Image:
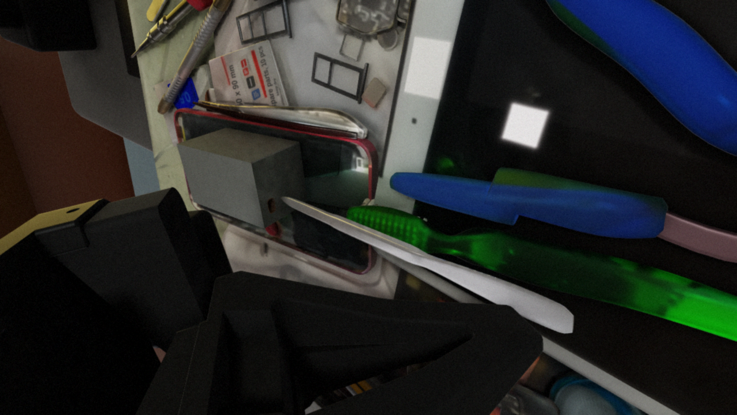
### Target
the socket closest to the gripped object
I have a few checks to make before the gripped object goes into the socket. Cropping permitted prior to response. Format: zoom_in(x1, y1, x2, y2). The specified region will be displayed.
zoom_in(230, 170, 330, 270)
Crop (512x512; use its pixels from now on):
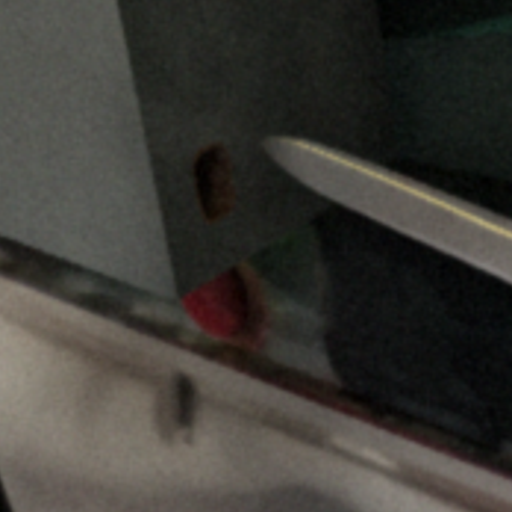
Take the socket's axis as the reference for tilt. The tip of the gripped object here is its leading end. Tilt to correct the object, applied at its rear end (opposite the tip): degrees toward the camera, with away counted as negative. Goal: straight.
-18°
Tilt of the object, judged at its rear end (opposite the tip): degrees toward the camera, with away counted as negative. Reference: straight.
18°
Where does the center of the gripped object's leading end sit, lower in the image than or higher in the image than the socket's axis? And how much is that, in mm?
5.3 mm higher
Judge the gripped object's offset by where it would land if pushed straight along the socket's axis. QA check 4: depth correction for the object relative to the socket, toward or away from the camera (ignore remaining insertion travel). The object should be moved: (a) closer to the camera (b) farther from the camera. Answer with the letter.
a
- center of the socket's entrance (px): (214, 182)
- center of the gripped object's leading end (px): (263, 144)
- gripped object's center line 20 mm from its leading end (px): (358, 185)
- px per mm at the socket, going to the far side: 7.1
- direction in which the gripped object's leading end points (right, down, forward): [-0.62, -0.21, 0.75]
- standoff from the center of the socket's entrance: 1.0 mm
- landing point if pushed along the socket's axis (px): (256, 141)
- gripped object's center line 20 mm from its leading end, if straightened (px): (408, 188)
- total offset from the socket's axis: 6.6 mm
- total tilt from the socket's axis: 18°
